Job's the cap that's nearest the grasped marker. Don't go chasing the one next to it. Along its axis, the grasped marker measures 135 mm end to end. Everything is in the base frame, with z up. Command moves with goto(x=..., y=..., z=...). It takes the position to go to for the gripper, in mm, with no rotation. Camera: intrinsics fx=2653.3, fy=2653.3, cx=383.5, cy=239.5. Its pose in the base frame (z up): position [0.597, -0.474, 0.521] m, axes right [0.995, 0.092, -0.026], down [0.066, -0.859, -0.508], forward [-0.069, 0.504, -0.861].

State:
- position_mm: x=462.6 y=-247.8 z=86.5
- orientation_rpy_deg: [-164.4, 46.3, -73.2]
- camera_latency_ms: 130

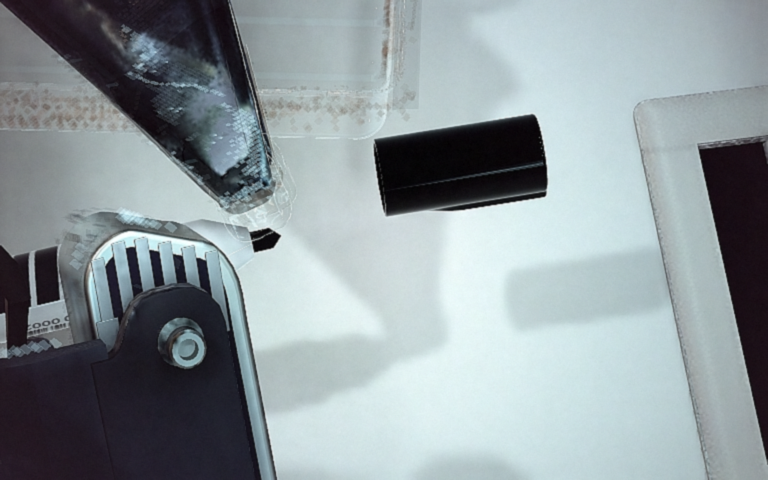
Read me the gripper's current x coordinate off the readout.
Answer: 462.6 mm
